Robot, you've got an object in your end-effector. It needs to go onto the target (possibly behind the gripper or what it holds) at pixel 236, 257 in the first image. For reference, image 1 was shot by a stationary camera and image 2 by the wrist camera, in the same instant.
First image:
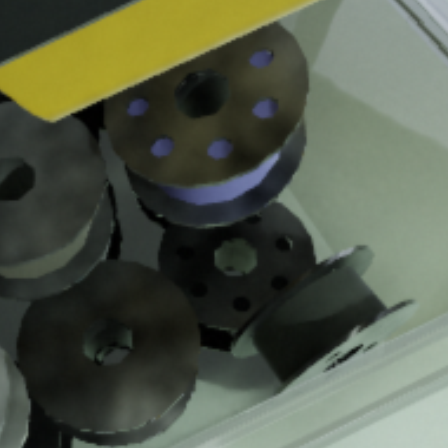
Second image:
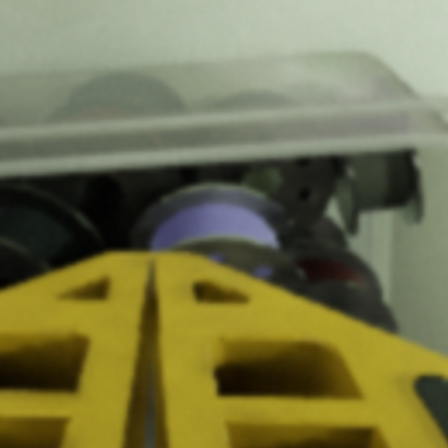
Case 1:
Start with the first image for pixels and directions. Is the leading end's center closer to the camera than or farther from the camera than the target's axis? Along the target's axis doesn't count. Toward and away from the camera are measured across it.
farther
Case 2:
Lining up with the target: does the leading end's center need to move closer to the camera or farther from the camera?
closer
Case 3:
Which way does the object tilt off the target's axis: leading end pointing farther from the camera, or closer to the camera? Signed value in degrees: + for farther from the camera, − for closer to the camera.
+6
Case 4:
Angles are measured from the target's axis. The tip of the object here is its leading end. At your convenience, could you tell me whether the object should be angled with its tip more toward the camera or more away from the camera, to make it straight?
Toward
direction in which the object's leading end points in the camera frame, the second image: [0.00, -0.53, 0.85]
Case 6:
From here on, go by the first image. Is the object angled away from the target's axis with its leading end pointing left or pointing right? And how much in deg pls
right, 9°
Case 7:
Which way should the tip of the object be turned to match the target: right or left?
Left
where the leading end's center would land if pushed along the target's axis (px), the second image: (205, 188)
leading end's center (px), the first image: (212, 145)
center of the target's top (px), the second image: (261, 182)
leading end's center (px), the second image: (212, 245)
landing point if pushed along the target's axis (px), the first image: (206, 213)
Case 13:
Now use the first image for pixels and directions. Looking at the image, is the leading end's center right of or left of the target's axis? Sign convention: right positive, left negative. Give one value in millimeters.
-4.8
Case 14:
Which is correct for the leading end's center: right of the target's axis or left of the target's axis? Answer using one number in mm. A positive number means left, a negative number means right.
+4.8
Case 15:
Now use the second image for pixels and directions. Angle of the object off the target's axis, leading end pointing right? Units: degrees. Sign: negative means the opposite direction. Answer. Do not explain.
+2
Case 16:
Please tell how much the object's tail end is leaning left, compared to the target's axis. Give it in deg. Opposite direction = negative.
+2
